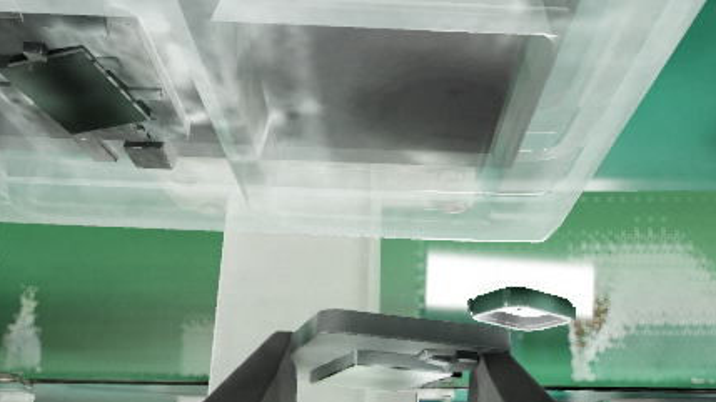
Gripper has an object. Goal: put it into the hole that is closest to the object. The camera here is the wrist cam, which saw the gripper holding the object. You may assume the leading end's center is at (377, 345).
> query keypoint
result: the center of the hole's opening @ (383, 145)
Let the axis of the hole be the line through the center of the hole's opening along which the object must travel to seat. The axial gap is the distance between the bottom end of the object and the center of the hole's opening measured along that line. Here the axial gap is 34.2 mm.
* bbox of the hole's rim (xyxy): [213, 23, 559, 219]
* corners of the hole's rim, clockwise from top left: (213, 23), (559, 38), (487, 219), (274, 211)
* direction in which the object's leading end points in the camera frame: [0.01, -0.94, 0.35]
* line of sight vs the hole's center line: 62 deg
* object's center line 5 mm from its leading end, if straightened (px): (376, 377)
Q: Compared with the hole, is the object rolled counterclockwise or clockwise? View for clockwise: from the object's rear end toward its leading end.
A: clockwise
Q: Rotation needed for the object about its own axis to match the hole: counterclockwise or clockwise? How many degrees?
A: 20 deg counterclockwise
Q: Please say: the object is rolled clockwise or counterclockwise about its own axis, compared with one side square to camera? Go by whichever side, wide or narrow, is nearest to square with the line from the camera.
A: clockwise
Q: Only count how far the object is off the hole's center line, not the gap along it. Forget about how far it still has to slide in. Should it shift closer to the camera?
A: Yes
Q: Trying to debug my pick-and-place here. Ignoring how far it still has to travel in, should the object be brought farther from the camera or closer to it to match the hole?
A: Closer
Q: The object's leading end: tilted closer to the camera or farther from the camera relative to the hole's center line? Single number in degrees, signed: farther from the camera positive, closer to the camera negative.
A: 0
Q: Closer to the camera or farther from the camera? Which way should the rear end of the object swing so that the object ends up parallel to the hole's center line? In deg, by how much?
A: 0 deg
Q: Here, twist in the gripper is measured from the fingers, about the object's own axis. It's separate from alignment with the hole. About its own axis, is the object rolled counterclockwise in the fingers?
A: no
